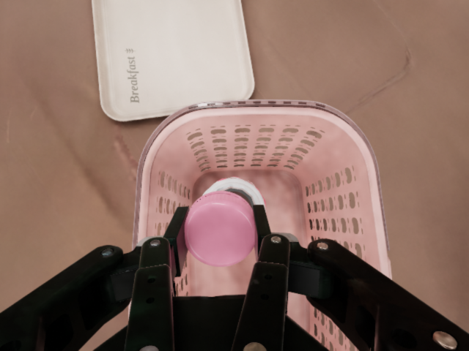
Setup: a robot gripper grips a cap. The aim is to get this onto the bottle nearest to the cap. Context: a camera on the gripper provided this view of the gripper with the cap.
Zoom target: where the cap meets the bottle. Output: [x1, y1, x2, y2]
[180, 170, 310, 300]
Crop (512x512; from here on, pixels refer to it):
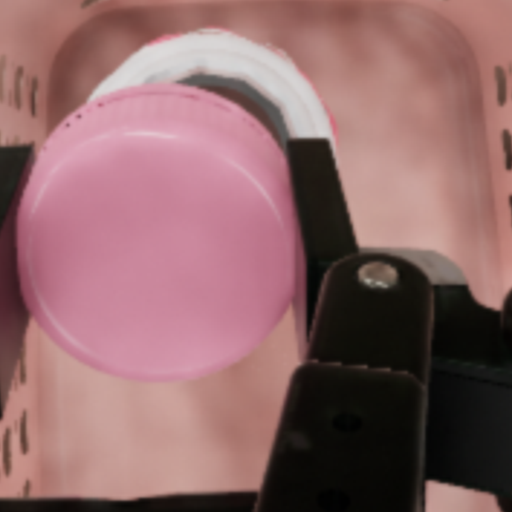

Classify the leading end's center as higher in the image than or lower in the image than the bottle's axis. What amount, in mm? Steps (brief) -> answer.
Leading end at [161, 210], bottle at [208, 159]
Gap along the axis ≈ 18.4 mm
Pushed straight on, it lands at [166, 206]
Its miss has a component of 46.6 px toward the bottom of the picture
Scale that way ≈ 6.05 px/mm
Offset = 46.6 / 6.05 = 7.7 mm
Answer: lower, 7.7 mm

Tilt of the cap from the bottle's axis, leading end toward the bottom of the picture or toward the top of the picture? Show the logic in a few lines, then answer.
Leading end at [161, 210]
10 mm back along its center line: [158, 241]
If it were straight, that would be at [158, 212]
The difference has a component of 28.8 px toward the bottom of the picture
At about 7.23 px/mm, that's 28.8 / 7.23 = 4.0 mm
Its tail end leans asin(4.0 / 10) = 24° that way, so its leading end points toward the top of the picture
Answer: up

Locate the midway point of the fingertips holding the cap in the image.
[163, 197]

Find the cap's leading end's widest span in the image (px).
270 px

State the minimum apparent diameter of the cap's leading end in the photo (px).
244 px

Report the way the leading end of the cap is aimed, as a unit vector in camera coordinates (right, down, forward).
[0.00, -0.27, 0.96]
